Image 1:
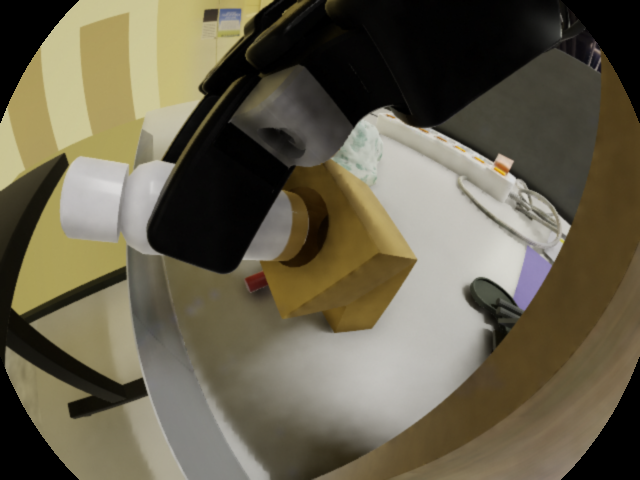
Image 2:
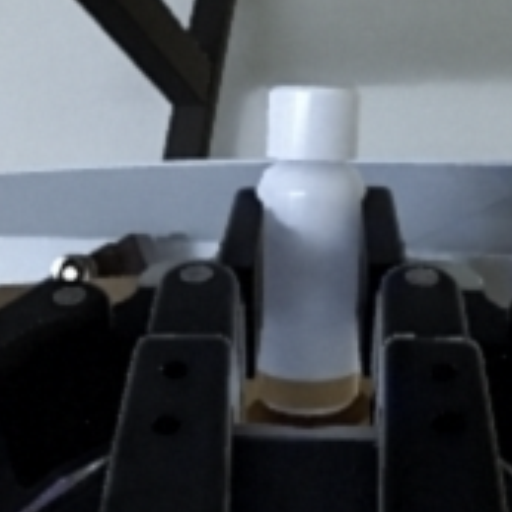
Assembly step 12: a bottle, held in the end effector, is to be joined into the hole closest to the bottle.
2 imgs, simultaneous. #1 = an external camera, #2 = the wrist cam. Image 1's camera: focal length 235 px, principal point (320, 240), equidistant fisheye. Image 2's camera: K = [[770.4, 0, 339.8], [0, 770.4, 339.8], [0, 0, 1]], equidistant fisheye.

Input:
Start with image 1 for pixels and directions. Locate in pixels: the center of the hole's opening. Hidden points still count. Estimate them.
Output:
(294, 226)

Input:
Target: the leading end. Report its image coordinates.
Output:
(289, 227)

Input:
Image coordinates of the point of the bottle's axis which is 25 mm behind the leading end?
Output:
(215, 216)

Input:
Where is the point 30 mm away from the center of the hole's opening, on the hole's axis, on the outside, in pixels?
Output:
(212, 207)

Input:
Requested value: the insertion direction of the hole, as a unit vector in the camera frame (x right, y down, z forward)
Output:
[0.59, 0.11, 0.80]

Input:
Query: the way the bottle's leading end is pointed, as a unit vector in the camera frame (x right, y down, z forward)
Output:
[0.69, 0.08, 0.72]

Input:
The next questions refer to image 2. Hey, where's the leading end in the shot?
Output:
(306, 398)

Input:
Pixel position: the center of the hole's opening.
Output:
(308, 409)

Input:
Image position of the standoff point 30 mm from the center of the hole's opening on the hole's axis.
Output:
(295, 271)

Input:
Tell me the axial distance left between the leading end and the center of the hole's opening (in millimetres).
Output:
2.3

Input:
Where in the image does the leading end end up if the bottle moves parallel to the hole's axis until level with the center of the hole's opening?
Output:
(307, 408)

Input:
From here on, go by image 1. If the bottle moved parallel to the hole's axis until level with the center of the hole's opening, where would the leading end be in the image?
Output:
(294, 228)

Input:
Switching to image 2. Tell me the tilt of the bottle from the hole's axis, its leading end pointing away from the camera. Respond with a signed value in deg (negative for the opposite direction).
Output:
-4

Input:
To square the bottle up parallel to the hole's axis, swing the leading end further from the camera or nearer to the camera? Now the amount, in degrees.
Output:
4° further

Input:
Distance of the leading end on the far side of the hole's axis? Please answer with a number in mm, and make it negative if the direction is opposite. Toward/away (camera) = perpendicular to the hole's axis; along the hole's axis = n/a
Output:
0.7

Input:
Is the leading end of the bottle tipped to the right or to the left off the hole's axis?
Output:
left

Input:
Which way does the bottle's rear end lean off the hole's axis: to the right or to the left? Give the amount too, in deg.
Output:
7° right
